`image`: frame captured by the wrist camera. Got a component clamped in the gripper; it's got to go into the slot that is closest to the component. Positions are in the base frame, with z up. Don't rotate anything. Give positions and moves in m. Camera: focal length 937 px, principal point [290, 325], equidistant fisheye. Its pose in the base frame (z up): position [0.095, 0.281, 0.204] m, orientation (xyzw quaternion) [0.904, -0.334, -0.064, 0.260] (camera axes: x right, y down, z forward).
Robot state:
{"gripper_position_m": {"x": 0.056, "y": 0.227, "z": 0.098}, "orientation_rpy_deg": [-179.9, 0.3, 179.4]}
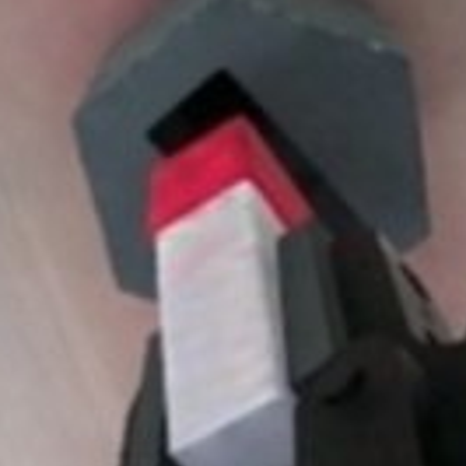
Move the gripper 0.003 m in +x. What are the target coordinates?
{"x": 0.059, "y": 0.227, "z": 0.098}

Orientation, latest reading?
[-179.9, 0.3, 179.4]

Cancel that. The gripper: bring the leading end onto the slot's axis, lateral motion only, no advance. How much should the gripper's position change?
{"x": 0.002, "y": 0.002, "z": 0.000}
